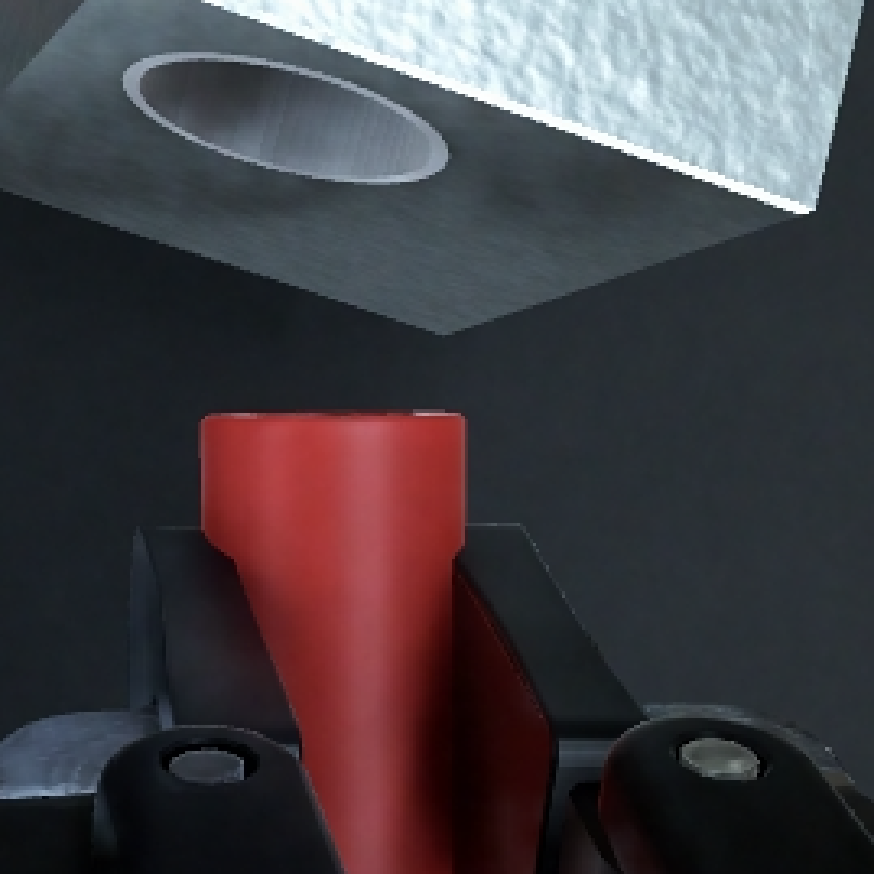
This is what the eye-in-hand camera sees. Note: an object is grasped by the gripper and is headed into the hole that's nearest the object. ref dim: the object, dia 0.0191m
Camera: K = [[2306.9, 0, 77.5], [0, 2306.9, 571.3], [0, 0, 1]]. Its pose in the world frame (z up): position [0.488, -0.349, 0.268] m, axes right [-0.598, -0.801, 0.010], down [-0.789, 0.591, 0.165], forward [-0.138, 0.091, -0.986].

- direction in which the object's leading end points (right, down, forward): [-0.01, -1.00, -0.09]
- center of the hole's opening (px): (284, 121)
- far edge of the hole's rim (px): (276, 165)

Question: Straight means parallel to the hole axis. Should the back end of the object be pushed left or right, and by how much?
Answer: Left, 15°

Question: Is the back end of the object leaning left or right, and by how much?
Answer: Right, 15°
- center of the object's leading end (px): (332, 414)
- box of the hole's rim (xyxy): [138, 59, 431, 177]

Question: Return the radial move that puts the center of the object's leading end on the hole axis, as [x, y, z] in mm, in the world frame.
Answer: [5.2, 6.5, -7.3]
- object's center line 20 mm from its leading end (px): (332, 687)

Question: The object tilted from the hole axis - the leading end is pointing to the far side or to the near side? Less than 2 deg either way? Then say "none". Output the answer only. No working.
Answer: near side

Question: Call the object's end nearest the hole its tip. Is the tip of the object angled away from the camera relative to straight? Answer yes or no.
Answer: no
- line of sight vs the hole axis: 72 deg
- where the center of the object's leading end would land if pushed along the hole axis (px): (407, 123)
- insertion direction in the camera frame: [0.26, -0.96, 0.10]
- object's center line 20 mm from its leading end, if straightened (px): (264, 680)

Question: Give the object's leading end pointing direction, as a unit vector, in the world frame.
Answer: [0.81, -0.59, -0.08]

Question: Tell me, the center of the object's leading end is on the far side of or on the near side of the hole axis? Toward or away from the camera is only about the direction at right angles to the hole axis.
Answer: near side

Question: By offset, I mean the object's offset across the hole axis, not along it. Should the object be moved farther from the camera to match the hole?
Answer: Yes
